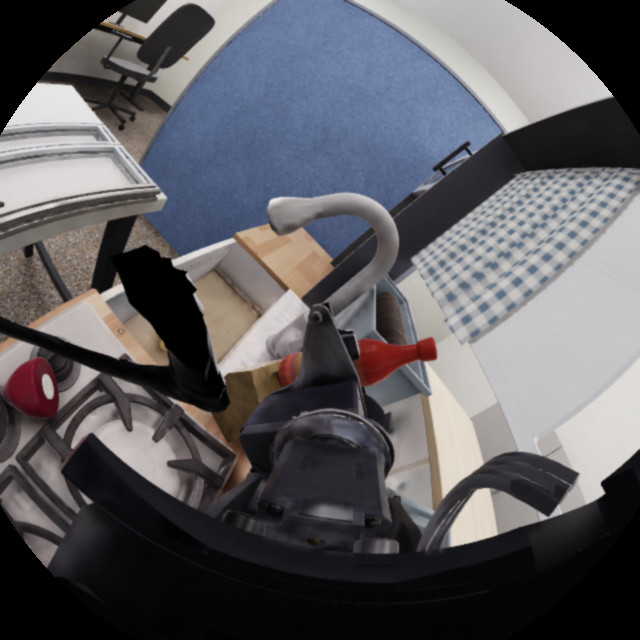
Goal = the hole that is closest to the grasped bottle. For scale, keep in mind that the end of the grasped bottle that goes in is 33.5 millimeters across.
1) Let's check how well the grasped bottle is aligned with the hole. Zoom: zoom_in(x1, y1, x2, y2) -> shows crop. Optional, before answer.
zoom_in(160, 280, 430, 550)
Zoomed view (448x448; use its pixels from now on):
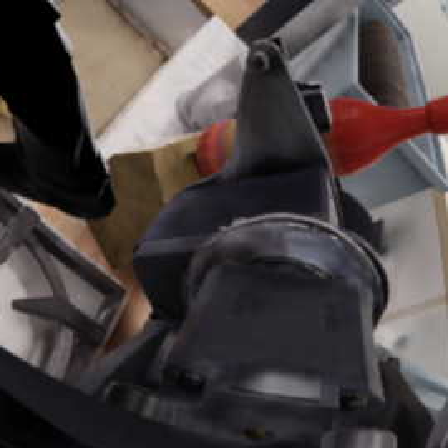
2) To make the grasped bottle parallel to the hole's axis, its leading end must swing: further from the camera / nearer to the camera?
further
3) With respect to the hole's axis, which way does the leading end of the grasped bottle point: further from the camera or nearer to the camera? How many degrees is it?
nearer, 4.8°
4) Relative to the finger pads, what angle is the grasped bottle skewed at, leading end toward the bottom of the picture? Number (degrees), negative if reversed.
1.3
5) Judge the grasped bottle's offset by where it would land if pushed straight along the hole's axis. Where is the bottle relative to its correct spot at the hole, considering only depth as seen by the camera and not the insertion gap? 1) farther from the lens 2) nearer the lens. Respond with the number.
2
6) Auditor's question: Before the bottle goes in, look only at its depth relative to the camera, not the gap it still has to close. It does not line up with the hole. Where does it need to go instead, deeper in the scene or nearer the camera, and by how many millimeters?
Deeper in the scene, 17 mm
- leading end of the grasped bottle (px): [211, 158]
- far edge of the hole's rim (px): [217, 179]
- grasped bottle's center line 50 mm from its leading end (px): [309, 142]
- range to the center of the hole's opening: 23.3 cm
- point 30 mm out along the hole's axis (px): [245, 178]
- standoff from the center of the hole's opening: 22 mm
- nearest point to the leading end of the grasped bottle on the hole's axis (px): [232, 179]
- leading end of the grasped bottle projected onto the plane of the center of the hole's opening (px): [176, 162]
